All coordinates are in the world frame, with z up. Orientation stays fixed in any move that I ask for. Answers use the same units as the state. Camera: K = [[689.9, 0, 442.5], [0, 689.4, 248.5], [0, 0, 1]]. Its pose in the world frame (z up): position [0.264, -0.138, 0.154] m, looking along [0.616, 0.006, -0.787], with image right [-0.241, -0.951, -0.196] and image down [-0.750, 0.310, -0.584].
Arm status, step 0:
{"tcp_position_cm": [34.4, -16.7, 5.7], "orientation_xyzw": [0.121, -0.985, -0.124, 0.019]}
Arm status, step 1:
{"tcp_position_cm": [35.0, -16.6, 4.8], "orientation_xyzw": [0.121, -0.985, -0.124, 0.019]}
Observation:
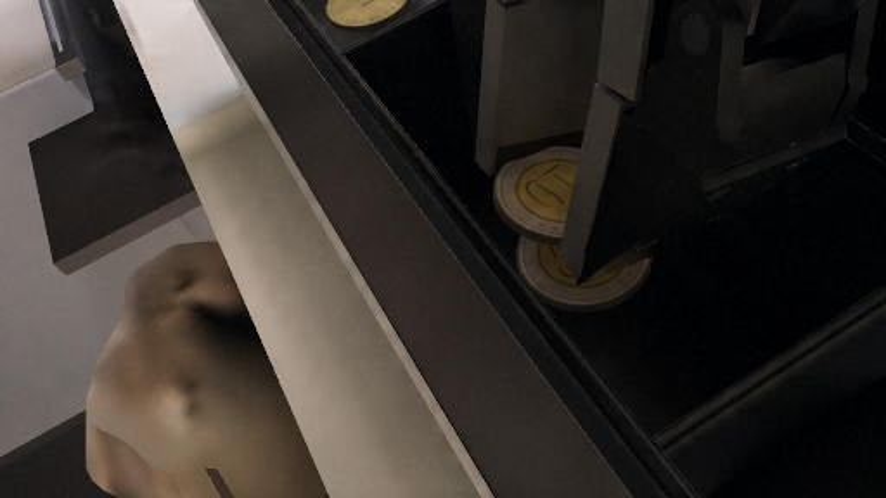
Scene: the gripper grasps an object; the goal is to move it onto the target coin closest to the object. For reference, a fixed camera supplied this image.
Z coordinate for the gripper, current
4.8 cm
